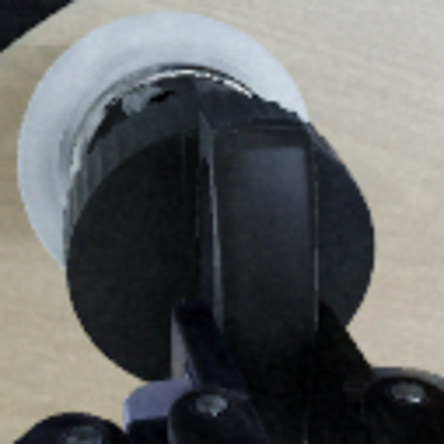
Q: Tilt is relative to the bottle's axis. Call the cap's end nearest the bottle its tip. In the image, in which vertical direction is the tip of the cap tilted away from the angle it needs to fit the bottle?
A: Up
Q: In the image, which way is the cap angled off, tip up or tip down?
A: Tip up
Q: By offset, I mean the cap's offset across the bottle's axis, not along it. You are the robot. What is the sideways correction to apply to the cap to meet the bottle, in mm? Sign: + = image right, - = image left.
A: -3 mm
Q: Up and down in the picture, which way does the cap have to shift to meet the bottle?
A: Up
